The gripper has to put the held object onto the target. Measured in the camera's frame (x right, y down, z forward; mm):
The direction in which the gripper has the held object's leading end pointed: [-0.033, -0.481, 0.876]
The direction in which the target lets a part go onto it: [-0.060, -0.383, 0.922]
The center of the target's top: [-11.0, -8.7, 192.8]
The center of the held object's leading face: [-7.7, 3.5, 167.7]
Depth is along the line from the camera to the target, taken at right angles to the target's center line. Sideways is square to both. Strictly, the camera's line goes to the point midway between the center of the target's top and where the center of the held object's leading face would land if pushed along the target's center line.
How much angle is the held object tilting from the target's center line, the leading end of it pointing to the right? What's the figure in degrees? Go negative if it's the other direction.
+2

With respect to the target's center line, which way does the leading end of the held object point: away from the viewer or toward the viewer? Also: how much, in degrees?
6 degrees toward

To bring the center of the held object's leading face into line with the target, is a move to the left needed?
yes

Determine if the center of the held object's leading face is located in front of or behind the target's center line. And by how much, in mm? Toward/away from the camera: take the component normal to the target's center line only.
1.6 mm behind
